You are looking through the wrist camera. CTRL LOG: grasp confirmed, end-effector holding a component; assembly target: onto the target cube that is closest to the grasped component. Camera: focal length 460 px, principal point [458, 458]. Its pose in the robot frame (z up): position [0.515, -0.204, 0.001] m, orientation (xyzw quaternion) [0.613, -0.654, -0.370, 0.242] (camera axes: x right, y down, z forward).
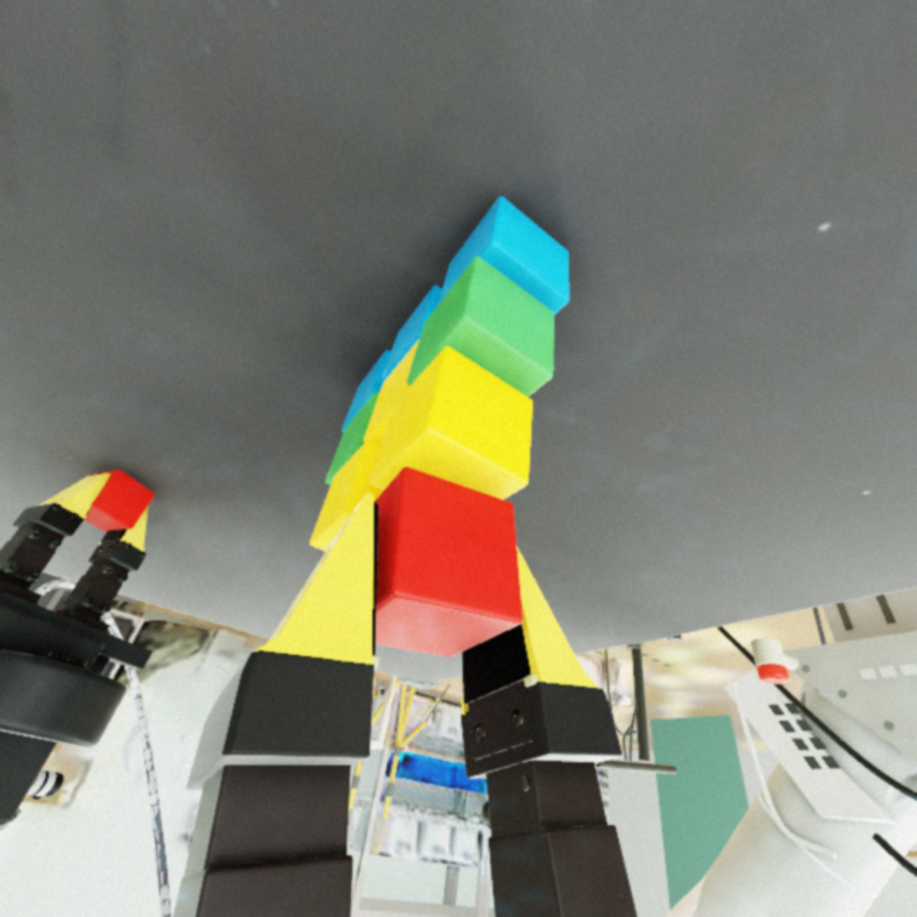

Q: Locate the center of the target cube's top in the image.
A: [445, 485]

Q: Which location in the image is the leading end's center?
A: [432, 512]

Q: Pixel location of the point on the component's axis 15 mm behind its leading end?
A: [429, 567]

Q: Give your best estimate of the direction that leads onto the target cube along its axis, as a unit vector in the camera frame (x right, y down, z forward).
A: [0.14, -0.78, 0.61]

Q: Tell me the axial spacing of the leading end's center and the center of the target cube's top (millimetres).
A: 5

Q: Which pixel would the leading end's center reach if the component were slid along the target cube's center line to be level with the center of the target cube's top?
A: [435, 494]

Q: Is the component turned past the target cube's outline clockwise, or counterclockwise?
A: counterclockwise

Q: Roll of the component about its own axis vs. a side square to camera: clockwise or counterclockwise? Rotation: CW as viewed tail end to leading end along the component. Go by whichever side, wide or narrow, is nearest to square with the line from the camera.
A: Clockwise

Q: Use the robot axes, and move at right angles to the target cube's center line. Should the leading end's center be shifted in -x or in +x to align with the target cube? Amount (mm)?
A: 4 mm +x

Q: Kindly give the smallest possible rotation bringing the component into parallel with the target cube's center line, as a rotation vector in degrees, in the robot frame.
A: [-8, 1, 0]

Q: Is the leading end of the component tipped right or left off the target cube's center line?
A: Left

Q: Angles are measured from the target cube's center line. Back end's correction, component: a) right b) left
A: b

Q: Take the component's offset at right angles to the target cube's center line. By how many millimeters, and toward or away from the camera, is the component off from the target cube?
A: 5 mm away from the camera.

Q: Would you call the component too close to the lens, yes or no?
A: No

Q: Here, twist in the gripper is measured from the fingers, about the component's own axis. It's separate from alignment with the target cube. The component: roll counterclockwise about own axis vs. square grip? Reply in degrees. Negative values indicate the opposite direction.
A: 2

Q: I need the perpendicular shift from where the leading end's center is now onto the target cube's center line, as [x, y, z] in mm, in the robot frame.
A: [4.5, -3.3, 0.0]

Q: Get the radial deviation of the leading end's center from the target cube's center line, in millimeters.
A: 6

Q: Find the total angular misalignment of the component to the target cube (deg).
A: 8
